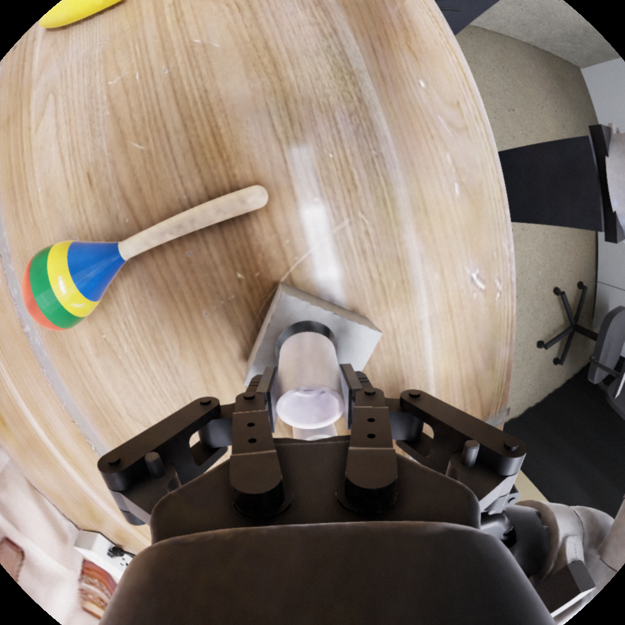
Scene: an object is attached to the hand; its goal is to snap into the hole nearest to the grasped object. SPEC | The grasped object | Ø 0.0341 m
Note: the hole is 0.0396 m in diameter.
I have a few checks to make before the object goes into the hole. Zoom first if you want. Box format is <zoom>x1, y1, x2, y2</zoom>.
<zoom>230, 270, 380, 420</zoom>
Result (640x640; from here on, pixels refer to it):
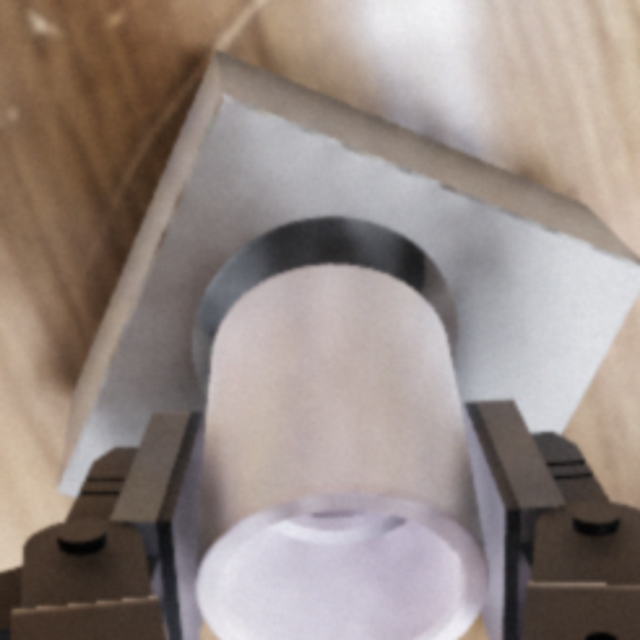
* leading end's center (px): [330, 360]
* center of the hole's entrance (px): [327, 343]
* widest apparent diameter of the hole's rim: 268 px
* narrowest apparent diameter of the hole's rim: 239 px
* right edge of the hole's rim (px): [456, 307]
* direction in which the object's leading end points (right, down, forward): [-0.05, -0.50, 0.87]
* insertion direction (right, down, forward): [-0.14, -0.30, 0.95]
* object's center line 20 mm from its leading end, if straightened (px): [349, 428]
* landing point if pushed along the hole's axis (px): [326, 344]
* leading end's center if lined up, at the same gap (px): [331, 359]

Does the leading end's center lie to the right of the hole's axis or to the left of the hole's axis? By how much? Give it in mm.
left, 0.2 mm

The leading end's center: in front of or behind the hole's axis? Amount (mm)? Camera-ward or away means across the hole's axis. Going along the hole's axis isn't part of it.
0.0 mm

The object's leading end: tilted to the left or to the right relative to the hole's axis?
right

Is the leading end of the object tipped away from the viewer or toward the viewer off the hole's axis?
toward
